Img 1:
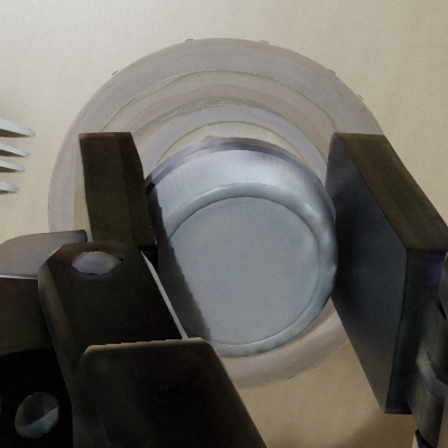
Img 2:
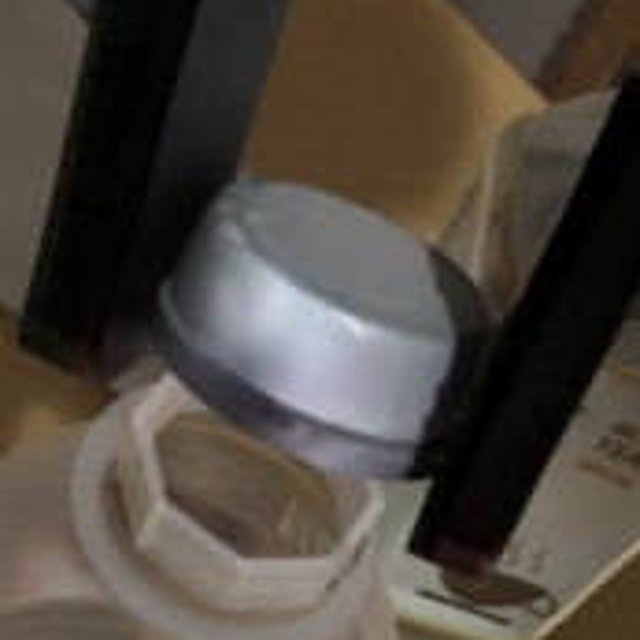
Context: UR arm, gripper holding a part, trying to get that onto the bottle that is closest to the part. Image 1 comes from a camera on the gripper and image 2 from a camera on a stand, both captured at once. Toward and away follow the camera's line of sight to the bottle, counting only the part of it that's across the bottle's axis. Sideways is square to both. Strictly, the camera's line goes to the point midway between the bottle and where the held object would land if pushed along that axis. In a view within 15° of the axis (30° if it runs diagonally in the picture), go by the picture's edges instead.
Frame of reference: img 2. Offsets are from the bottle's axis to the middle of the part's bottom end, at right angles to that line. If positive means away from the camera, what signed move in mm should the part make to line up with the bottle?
-4.6 mm
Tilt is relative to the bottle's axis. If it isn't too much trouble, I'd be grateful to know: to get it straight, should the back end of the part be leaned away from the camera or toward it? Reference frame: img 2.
Toward
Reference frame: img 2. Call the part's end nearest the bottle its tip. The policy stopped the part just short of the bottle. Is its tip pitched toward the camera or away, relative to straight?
Its tip is pitched toward the camera.
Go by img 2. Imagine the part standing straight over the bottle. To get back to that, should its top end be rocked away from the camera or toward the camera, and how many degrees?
Toward the camera, 23 degrees.
